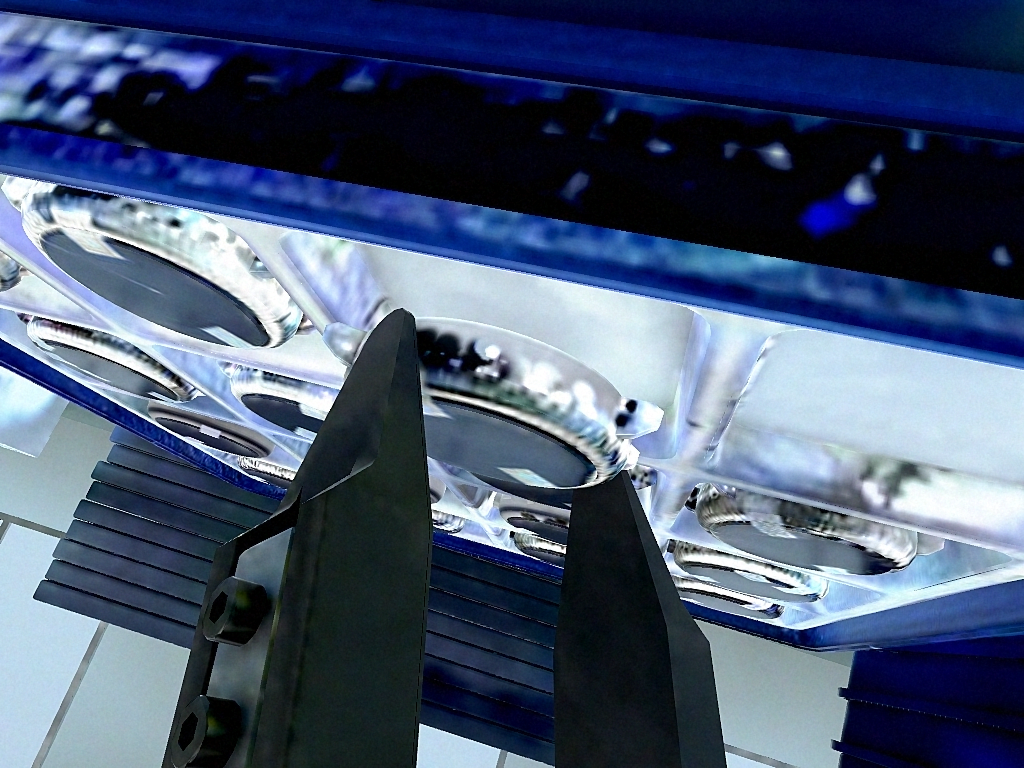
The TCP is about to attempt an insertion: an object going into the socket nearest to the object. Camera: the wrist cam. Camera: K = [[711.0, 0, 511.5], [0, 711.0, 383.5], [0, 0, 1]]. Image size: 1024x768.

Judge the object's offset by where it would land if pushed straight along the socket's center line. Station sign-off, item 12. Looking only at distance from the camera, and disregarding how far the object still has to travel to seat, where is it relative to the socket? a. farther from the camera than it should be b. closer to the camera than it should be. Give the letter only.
a

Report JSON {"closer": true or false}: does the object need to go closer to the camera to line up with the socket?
{"closer": true}

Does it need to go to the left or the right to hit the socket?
right

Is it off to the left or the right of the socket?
left

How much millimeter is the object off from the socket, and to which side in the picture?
0.9 mm to the left
